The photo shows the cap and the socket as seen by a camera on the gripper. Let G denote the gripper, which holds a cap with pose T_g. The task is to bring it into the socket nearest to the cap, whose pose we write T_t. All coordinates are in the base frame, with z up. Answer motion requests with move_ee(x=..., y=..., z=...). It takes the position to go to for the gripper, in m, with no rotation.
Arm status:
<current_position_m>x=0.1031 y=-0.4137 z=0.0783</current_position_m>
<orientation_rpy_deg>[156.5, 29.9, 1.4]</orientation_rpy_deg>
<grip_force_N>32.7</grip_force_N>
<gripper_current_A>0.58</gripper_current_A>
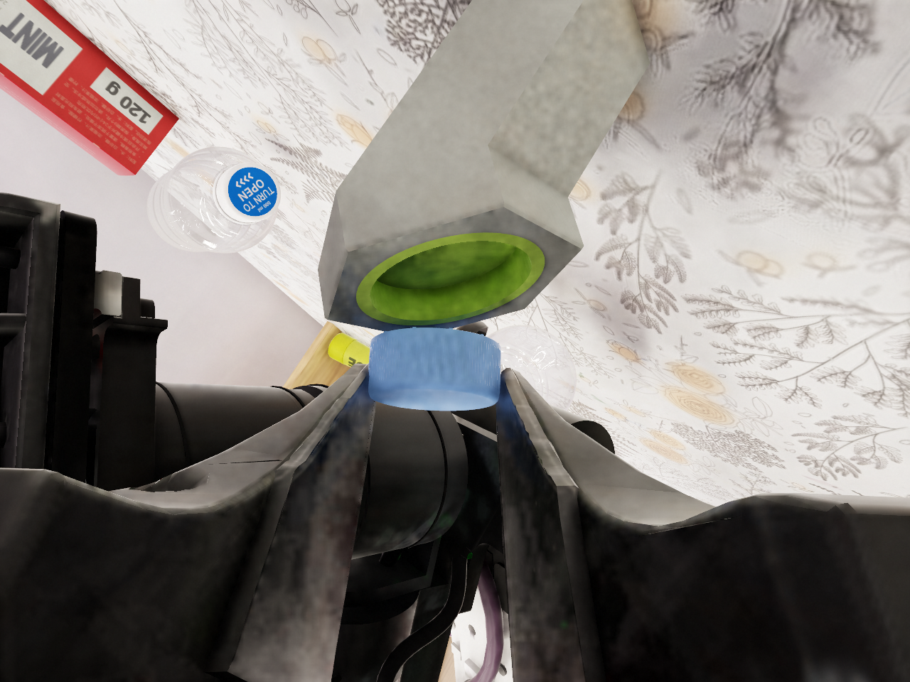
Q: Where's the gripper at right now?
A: x=0.1031 y=-0.4137 z=0.0783
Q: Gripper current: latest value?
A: 0.58 A
